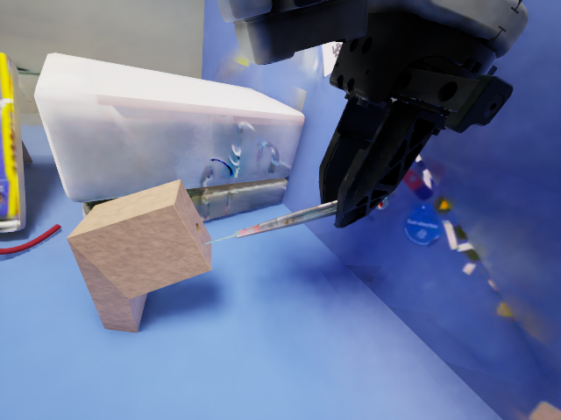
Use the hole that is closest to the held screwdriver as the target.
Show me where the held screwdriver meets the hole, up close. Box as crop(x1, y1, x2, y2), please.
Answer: crop(170, 190, 270, 290)
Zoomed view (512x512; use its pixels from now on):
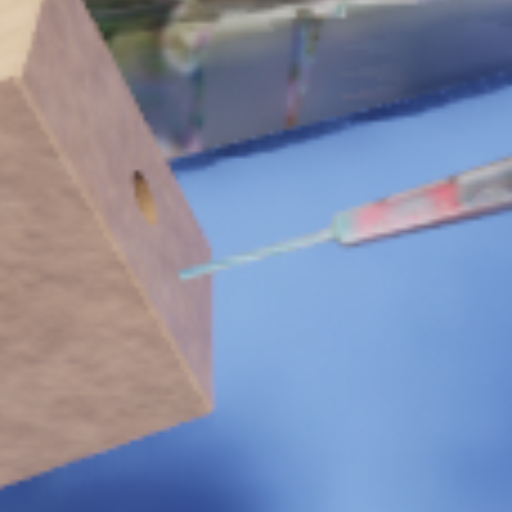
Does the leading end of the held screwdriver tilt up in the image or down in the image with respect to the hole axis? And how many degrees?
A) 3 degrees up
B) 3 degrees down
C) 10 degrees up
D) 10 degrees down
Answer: A
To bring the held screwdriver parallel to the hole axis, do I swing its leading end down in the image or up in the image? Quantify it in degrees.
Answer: Down, 3 degrees
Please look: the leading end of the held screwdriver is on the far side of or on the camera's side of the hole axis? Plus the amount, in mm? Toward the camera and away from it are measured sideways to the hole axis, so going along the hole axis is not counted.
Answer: Far side, 1 mm
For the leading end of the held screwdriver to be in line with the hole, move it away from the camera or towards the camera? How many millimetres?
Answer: Towards, 1 mm
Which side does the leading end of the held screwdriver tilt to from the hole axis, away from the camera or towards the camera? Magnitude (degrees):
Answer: Towards, 4 degrees
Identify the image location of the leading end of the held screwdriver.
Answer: (179, 275)
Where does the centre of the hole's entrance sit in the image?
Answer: (144, 197)
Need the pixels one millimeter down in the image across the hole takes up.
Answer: 8.5
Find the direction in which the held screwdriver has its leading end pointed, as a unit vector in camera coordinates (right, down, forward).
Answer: [-0.95, 0.26, -0.17]
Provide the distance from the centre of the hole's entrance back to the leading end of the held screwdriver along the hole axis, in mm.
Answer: 1 mm
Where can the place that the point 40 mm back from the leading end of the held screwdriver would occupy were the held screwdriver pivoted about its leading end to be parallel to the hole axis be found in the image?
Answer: (500, 167)
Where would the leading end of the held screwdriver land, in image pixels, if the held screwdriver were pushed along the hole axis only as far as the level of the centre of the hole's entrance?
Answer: (173, 278)
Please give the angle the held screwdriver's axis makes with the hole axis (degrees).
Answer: 5 degrees
